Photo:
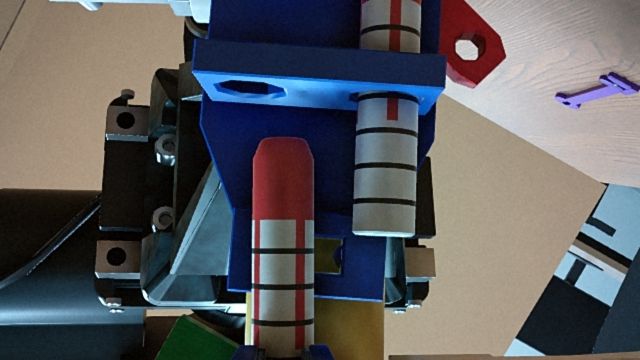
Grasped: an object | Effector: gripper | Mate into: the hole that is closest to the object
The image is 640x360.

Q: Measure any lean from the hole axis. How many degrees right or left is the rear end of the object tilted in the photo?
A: 3° right.

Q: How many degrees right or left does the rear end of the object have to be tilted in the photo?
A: 3° left.

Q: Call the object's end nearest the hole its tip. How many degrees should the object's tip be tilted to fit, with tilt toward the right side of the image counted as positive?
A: 3°

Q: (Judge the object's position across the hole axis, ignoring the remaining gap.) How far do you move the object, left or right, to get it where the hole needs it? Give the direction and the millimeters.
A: 5.3 mm left

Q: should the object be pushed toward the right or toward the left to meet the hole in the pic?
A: toward the left
